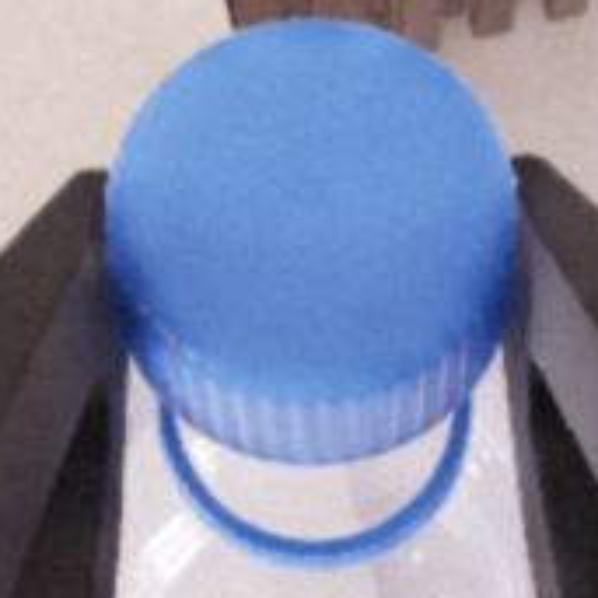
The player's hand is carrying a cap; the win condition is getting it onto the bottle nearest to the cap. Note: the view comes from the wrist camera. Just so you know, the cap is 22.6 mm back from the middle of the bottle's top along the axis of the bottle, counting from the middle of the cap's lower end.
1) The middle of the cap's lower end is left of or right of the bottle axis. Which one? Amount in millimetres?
0.1 mm right
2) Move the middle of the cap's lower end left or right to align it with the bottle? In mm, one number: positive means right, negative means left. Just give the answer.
-0.1
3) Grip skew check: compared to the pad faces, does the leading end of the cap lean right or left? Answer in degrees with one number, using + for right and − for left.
0.2
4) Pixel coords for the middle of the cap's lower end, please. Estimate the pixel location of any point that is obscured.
(312, 264)
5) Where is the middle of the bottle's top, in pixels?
(313, 356)
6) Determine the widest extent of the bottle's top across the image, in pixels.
297
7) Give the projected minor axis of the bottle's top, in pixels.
291
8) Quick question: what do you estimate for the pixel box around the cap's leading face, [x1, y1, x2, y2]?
[115, 90, 511, 467]
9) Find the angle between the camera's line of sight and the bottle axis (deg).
17.2
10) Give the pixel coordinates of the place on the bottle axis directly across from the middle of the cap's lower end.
(311, 263)
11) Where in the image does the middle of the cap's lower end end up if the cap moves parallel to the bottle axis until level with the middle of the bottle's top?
(315, 358)
